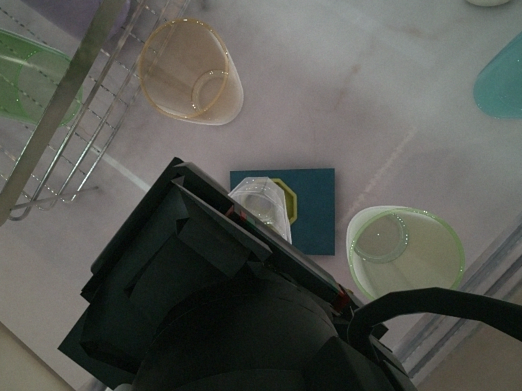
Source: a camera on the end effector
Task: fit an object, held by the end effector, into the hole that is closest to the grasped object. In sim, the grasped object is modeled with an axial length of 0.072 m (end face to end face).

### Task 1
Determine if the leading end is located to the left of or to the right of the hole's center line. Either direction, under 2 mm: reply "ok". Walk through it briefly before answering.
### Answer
Leading end at (259, 200), hole at (268, 206)
Gap along the axis ≈ 26.1 mm
Pushed straight in, it lands at (264, 197)
Its miss has a component of 4.1 px to the left
Scale that way ≈ 1.02 px/mm
Offset = 4.1 / 1.02 = 4.0 mm
Answer: left
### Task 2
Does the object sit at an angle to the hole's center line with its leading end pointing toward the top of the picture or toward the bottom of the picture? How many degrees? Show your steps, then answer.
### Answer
Leading end at (259, 200)
20 mm back along its center line: (255, 211)
If it were straight, that would be at (254, 203)
The difference has a component of 8.8 px toward the bottom of the picture
At about 1.24 px/mm, that's 8.8 / 1.24 = 7.1 mm
Its rear end leans asin(7.1 / 20) = 21° that way, so its leading end points toward the top of the picture
Answer: up, 21 deg
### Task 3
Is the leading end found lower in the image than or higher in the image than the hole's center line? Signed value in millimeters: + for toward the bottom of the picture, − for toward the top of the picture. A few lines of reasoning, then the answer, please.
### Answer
Leading end at (259, 200), hole at (268, 206)
Gap along the axis ≈ 26.1 mm
Pushed straight in, it lands at (264, 197)
Its miss has a component of 9.1 px toward the top of the picture
Scale that way ≈ 1.03 px/mm
Offset = 9.1 / 1.03 = 8.8 mm
Answer: -8.8
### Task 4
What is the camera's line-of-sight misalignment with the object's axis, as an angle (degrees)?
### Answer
29 deg
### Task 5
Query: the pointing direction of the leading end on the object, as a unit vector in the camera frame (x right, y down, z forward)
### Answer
[0.15, -0.43, 0.89]
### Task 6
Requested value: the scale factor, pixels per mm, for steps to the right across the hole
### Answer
1.0
